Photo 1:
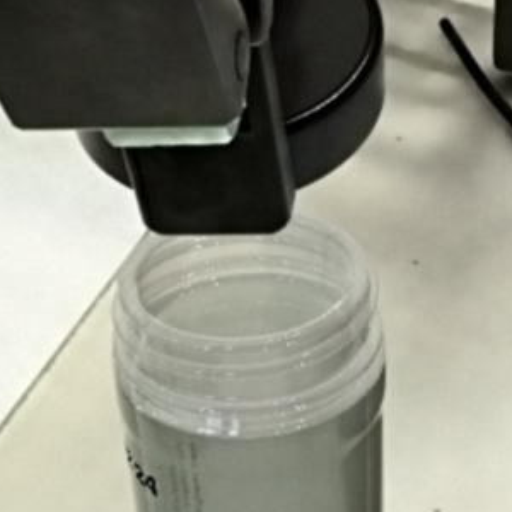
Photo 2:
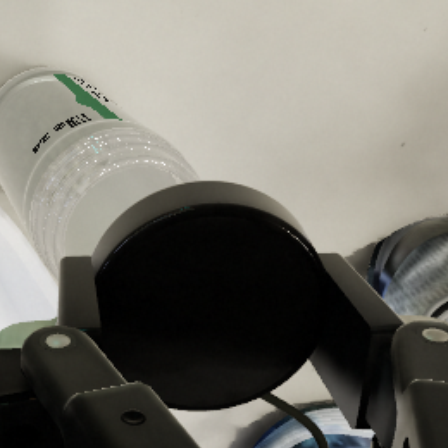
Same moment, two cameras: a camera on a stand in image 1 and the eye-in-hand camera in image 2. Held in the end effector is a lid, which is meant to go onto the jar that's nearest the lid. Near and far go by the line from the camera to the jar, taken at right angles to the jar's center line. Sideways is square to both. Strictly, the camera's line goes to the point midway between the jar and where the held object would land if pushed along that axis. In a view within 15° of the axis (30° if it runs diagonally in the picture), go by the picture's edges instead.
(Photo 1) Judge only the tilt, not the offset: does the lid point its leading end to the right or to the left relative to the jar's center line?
Right
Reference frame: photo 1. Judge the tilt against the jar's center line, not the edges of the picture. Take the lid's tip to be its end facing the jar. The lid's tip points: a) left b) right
b
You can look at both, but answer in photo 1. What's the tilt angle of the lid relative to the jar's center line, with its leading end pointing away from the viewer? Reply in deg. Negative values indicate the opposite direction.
15
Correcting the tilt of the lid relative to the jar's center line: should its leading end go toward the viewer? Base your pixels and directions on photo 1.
Yes
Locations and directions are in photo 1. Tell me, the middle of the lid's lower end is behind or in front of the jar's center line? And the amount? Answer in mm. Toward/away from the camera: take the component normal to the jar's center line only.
Behind, 3.7 mm
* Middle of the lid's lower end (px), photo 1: (227, 92)
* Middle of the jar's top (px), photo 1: (242, 270)
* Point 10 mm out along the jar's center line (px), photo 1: (238, 220)
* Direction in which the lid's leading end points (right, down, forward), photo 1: [0.10, 0.62, 0.78]
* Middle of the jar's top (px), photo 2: (135, 238)
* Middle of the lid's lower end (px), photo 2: (198, 287)
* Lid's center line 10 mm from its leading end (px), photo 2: (205, 310)
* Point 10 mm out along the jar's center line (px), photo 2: (148, 254)
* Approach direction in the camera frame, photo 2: [-0.24, -0.47, 0.85]
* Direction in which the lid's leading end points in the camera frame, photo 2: [0.03, -0.51, 0.86]
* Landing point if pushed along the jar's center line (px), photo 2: (148, 232)
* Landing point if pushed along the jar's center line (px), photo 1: (239, 258)
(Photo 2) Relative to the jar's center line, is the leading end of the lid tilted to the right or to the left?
Right
